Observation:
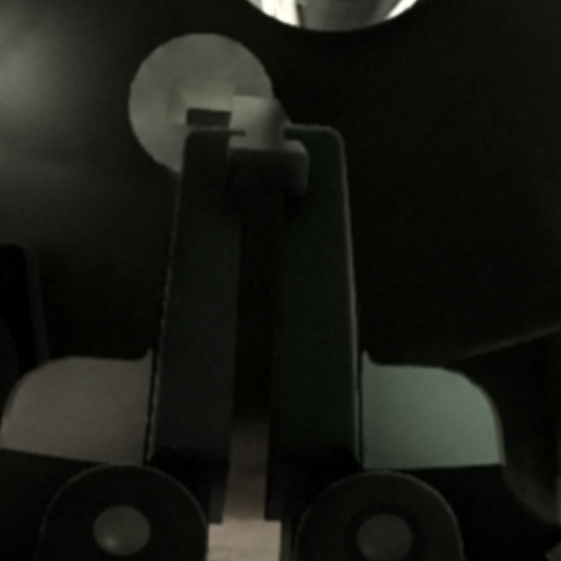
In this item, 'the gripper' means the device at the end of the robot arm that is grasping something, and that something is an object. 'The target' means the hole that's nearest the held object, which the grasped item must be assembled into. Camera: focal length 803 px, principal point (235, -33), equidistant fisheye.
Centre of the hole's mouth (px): (200, 102)
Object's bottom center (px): (254, 109)
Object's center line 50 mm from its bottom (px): (264, 159)
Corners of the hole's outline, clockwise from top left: (170, 76), (235, 83), (230, 128), (164, 122)
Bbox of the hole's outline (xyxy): [164, 76, 235, 128]
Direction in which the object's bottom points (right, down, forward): [0.00, 0.08, 1.00]
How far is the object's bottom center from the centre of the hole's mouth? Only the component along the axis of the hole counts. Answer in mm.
Unclear from nearly end-on: about 0 to 12 mm. A look from the side would settle it.
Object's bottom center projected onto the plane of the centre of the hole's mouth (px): (255, 113)
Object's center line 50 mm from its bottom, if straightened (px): (243, 21)
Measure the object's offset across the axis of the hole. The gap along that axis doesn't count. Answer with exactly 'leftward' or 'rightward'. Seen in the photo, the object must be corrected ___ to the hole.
leftward
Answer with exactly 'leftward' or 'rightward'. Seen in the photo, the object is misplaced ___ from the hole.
rightward
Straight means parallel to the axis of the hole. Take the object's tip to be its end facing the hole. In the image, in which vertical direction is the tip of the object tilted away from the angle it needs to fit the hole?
Up
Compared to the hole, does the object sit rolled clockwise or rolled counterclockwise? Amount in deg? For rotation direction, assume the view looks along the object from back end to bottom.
Counterclockwise, 1°
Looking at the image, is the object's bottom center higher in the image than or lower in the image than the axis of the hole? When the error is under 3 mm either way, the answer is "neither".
neither
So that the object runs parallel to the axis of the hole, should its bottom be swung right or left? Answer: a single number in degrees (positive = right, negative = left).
2
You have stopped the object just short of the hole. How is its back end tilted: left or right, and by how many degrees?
Right, 2°
